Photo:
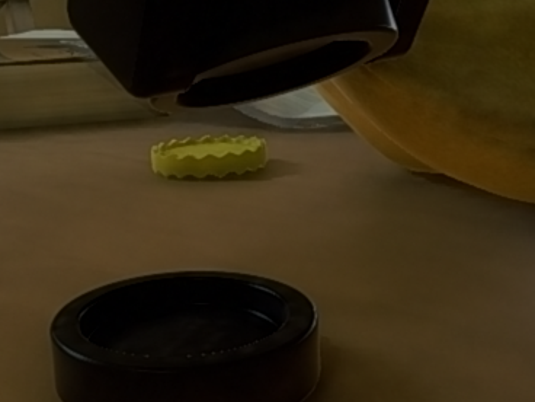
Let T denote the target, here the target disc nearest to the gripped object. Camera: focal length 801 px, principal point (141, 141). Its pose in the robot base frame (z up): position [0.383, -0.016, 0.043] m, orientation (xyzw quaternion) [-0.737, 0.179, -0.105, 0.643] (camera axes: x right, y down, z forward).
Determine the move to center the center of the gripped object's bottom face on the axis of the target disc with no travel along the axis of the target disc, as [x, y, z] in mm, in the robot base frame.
[-16.2, -3.3, 0.0]
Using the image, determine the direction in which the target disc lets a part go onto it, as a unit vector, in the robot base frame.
[0.00, 0.00, -1.00]
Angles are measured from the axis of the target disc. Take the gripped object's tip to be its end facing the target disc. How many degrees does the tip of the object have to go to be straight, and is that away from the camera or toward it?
17°, away from the camera
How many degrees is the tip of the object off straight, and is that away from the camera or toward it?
17°, toward the camera
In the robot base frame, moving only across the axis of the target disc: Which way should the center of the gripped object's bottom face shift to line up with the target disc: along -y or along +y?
-y
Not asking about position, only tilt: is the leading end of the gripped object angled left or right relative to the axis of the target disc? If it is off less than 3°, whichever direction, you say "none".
right
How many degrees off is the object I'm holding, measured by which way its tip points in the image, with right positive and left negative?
11°
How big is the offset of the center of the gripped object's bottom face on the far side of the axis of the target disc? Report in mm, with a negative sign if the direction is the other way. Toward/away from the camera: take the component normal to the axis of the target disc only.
10.8
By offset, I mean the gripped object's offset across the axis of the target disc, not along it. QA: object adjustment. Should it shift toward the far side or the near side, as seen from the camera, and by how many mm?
Near side, 10.8 mm
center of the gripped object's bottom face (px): (272, 76)
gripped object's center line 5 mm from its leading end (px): (261, 39)
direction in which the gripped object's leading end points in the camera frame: [0.24, 0.96, -0.15]
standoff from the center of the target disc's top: 26.1 mm
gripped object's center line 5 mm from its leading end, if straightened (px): (270, 36)
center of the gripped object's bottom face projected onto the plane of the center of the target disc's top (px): (282, 277)
